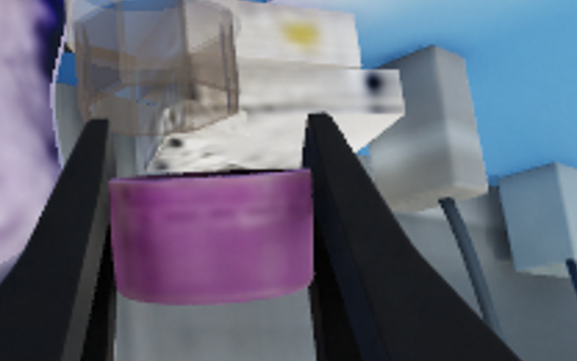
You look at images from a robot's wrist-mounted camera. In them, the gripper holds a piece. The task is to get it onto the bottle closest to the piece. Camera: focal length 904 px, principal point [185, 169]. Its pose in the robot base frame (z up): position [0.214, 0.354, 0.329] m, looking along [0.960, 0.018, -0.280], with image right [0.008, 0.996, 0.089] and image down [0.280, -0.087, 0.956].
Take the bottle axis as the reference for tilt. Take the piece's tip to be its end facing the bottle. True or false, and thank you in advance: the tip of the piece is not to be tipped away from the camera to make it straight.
False

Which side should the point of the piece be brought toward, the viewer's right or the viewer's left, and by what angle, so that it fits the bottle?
The viewer's left, 2.1°

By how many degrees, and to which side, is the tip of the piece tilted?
2.1° to the right

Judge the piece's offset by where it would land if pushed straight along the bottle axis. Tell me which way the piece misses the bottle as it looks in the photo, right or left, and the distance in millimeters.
Right, 6.1 millimeters

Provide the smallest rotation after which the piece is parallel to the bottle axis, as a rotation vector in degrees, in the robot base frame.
[-2, -18, 0]

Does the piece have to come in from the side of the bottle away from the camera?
Yes

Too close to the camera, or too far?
Too far.

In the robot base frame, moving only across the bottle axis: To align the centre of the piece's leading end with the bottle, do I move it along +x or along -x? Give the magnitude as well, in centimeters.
0.32 cm -x

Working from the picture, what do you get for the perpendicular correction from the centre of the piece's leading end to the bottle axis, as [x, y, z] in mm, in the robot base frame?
[-3.2, -6.2, 0.0]

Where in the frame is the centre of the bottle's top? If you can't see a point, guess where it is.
[160, 110]

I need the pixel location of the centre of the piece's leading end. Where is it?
[208, 173]

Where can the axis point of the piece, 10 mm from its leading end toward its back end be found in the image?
[212, 241]

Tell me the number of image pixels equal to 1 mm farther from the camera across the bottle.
2.4

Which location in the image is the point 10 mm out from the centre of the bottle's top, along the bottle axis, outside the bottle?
[166, 175]

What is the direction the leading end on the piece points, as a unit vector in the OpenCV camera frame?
[-0.06, -1.00, -0.03]

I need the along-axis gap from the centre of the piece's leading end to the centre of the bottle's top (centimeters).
0.94

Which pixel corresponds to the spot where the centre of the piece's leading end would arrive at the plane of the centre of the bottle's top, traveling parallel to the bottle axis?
[202, 113]
